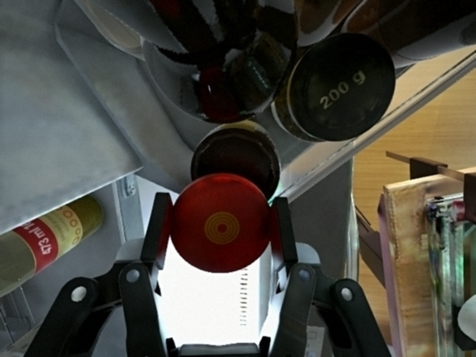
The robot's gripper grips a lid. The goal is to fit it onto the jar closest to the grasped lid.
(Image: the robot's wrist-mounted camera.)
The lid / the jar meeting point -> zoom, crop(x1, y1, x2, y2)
crop(120, 130, 340, 350)
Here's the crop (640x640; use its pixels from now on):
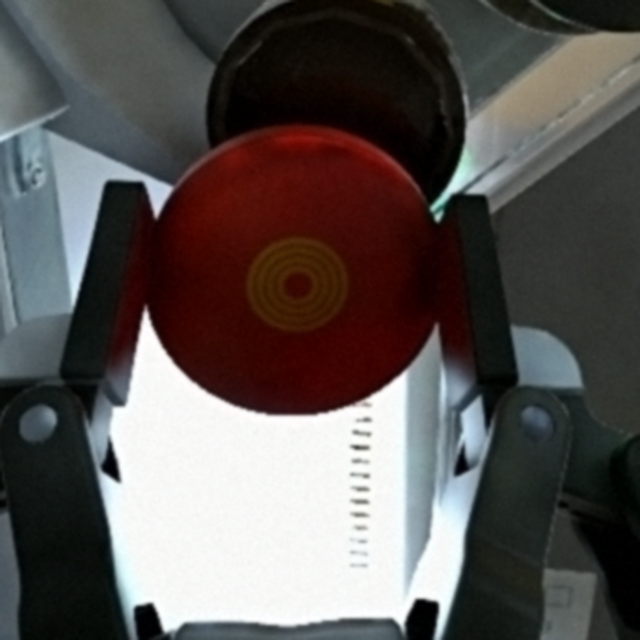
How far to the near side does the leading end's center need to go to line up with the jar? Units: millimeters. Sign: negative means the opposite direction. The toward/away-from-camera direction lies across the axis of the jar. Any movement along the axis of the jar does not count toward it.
26.8
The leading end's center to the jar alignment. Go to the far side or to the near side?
near side
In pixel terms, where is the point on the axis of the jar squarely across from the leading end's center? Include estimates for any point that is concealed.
(323, 152)
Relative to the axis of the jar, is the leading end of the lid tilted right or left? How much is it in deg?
8 degrees left
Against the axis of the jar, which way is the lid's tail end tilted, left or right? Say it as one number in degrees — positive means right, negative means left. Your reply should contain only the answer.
8
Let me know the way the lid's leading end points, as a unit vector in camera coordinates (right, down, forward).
[-0.08, -0.21, 0.97]
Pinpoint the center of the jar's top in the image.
(330, 135)
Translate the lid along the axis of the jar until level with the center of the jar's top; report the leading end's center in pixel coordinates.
(306, 237)
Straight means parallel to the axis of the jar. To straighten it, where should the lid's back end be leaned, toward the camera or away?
It should be leaned away from the camera.
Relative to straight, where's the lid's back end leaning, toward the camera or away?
It's leaning toward the camera.
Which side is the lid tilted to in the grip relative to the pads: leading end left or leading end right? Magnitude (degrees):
0 degrees
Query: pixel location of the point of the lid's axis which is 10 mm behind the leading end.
(297, 283)
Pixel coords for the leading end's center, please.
(297, 263)
